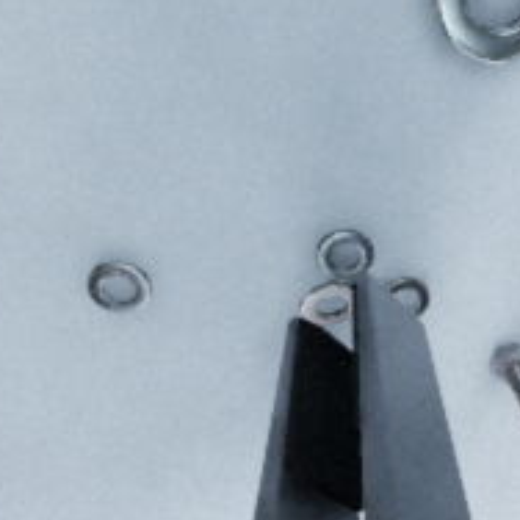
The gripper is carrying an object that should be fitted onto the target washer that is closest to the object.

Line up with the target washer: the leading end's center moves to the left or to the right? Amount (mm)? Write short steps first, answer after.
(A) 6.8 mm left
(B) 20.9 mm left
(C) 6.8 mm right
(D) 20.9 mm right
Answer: Leading end at (331, 301), target washer at (345, 257)
Gap along the axis ≈ 18.5 mm
Pushed straight on, it lands at (326, 269)
Its miss has a component of 20.3 px to the left
Scale that way ≈ 2.97 px/mm
Offset = 20.3 / 2.97 = 6.8 mm
So: C
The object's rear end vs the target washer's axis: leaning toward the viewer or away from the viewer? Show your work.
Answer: If it were straight, the object would be seen about 36° from end-on
It's seen about 54° from end-on
Its rear end leans 54 - 36 = 18° away from the viewer, so its leading end points toward the viewer
So: away
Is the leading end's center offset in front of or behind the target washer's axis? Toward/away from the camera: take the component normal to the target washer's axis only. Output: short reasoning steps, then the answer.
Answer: Leading end at (331, 301), target washer at (345, 257)
Gap along the axis ≈ 18.5 mm
Pushed straight on, it lands at (326, 269)
Its miss has a component of 9.2 px away from the viewer
Scale that way ≈ 2.51 px/mm
Offset = 9.2 / 2.51 = 3.7 mm
So: behind
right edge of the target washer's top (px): (374, 252)
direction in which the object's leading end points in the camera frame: [-0.18, -0.74, 0.65]
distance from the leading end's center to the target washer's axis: 7.8 mm
